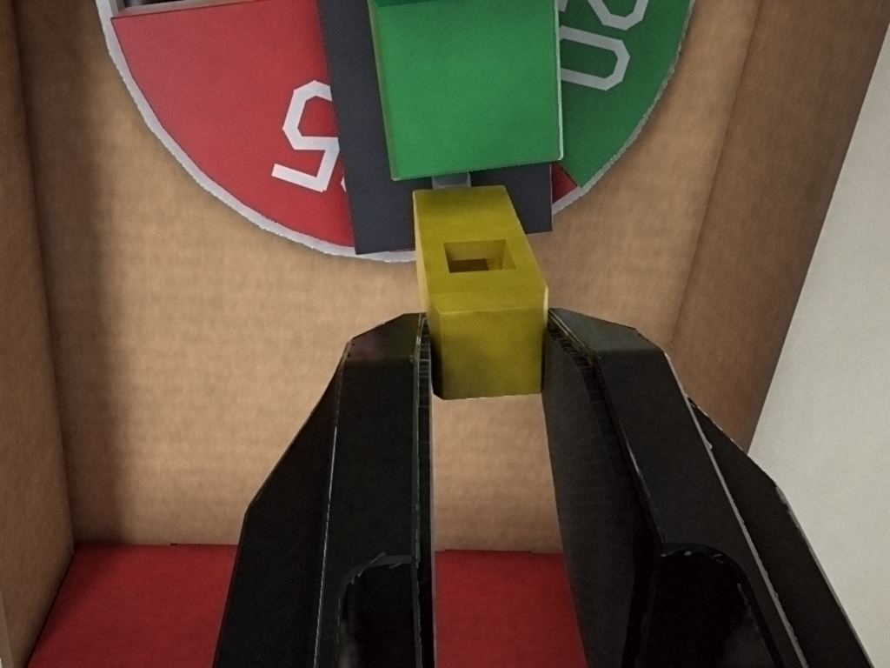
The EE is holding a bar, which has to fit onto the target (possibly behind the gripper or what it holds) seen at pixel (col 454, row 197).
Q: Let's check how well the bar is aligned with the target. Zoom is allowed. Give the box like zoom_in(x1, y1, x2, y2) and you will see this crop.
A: zoom_in(330, 80, 580, 330)
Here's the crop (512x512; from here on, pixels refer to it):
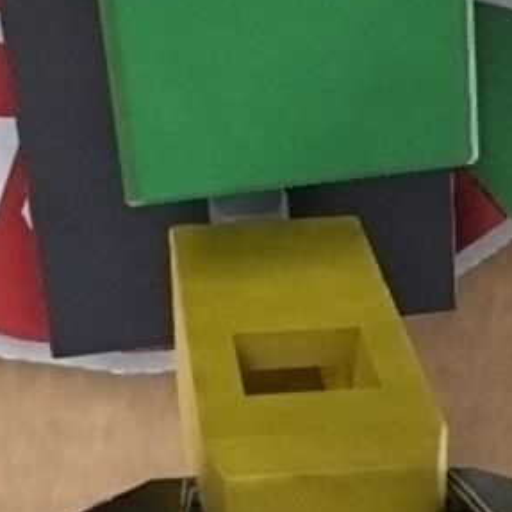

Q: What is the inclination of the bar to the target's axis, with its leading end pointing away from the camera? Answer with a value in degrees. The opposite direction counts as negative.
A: -0.6

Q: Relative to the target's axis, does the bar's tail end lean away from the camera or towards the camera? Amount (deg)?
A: Away, 0.6 degrees

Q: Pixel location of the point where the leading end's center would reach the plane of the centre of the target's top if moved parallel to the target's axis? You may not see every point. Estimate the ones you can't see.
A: [237, 211]

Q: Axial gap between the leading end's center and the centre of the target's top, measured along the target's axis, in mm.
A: 23.0 mm

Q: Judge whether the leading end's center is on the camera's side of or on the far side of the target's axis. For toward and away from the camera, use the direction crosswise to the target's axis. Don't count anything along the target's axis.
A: Camera's side

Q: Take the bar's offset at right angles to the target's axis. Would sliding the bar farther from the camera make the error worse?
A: No

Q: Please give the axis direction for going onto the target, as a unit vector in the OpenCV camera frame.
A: [-0.09, -0.47, 0.88]

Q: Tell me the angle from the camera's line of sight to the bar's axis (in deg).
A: 22.9 degrees

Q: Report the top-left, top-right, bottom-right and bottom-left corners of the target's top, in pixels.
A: [219, 214], [285, 206], [290, 268], [226, 276]

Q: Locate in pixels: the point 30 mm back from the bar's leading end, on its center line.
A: [313, 492]

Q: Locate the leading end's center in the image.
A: [265, 307]

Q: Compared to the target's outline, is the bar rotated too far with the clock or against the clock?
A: with

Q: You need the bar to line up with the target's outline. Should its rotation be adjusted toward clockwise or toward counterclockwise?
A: It should be adjusted toward counterclockwise.

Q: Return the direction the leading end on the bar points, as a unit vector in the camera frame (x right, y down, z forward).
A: [-0.08, -0.48, 0.87]

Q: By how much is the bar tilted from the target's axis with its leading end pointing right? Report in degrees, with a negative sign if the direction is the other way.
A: 0.6

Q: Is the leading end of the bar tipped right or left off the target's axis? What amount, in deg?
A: Right, 0.6 degrees

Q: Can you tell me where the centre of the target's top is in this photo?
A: [255, 241]

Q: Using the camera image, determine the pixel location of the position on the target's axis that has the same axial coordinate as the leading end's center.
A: [285, 341]
